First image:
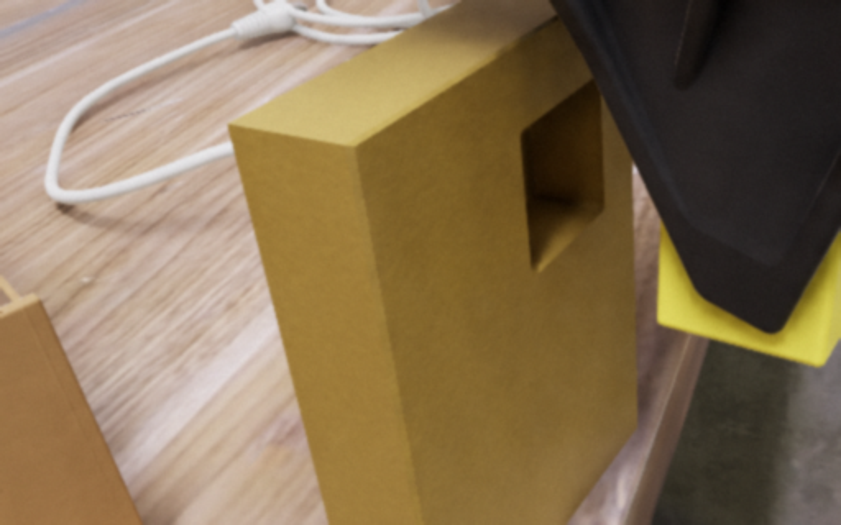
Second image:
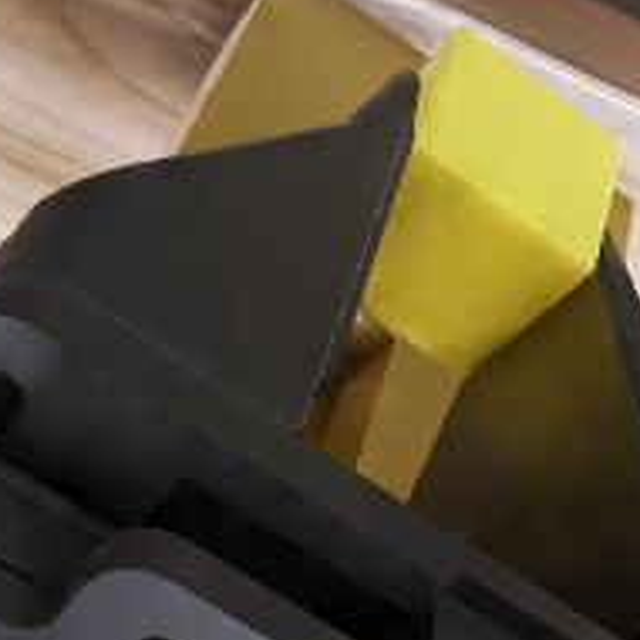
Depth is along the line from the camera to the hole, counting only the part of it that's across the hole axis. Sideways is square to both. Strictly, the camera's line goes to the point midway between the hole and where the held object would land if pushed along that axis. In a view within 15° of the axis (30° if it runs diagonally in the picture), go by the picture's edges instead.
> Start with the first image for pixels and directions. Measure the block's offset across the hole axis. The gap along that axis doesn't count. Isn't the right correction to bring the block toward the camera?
No
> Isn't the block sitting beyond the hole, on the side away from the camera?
No
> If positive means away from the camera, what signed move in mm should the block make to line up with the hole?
+1 mm
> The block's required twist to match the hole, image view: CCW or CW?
CCW
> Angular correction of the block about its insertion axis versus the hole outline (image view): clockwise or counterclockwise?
counterclockwise
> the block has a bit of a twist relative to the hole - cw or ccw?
cw
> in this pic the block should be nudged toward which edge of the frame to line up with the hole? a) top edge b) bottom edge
a
